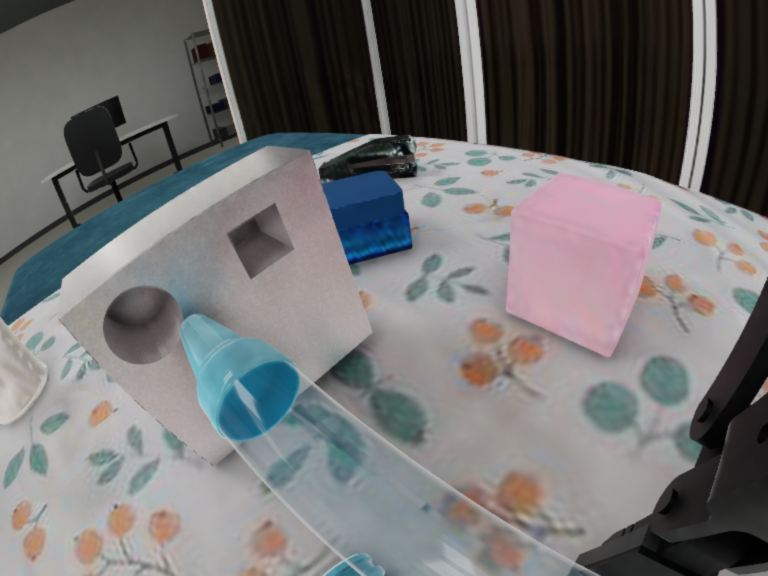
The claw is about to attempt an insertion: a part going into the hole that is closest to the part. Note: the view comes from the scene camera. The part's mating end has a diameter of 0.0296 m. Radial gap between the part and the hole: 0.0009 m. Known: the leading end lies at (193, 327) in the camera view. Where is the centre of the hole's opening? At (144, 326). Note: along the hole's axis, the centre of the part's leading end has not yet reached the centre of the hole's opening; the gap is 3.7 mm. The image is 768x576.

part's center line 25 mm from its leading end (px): (225, 364)
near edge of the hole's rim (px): (125, 290)
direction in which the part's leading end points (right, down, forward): [-0.75, -0.41, 0.51]

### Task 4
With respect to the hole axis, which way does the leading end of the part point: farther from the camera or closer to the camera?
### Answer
closer

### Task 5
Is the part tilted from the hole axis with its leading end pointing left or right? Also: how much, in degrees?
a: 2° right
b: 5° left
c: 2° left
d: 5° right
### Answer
b

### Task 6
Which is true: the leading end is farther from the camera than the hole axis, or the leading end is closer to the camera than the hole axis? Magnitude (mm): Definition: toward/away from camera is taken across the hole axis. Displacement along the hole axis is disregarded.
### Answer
8.2 mm farther

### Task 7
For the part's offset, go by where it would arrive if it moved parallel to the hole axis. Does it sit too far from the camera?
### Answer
Yes.
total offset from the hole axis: 18.7 mm
